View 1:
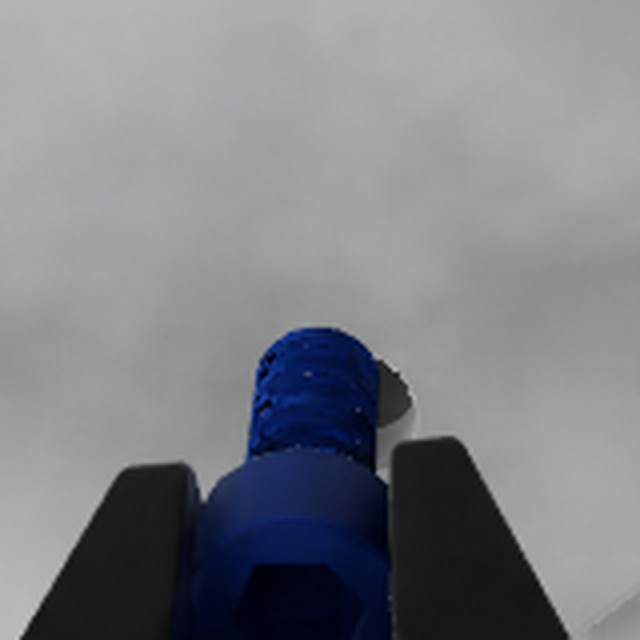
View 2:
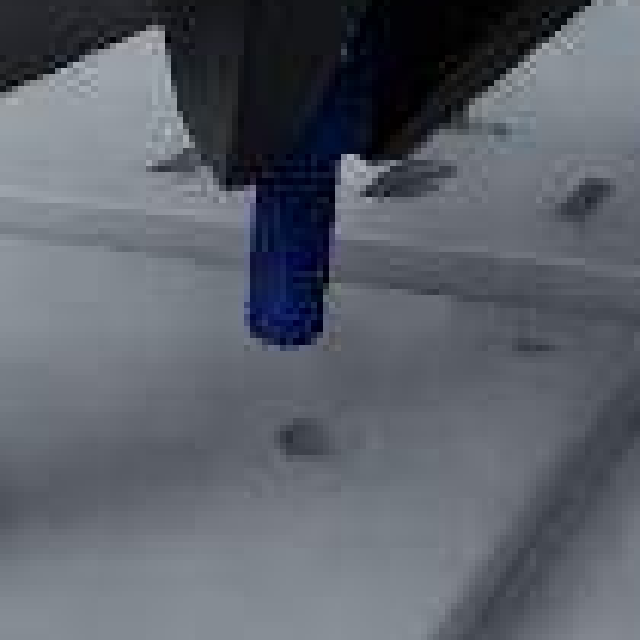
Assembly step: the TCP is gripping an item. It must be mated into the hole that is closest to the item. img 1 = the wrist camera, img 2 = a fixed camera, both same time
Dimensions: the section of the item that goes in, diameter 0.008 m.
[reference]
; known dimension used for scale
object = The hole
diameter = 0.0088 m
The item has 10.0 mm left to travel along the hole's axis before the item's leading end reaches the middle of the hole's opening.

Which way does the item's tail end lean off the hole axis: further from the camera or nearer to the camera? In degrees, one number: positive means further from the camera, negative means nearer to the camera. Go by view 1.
8
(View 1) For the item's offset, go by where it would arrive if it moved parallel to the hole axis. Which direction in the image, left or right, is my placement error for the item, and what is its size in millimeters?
Left, 2.9 mm
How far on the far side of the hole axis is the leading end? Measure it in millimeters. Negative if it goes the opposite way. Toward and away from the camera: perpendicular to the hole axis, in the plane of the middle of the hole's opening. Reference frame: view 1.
-5.6
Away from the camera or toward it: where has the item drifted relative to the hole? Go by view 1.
Toward it
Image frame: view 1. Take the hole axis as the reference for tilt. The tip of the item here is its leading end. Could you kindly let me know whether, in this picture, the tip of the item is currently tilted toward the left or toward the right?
The tip is tilted toward the left.
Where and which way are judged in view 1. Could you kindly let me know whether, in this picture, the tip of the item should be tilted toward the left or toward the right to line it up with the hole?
The tip should be tilted toward the right.
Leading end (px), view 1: (318, 377)
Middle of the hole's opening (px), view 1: (351, 415)
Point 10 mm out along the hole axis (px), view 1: (338, 466)
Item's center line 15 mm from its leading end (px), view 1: (308, 493)
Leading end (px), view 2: (284, 326)
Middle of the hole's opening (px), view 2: (322, 436)
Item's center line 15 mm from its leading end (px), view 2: (296, 186)
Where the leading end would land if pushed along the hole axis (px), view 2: (287, 415)
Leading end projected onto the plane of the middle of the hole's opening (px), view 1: (332, 331)
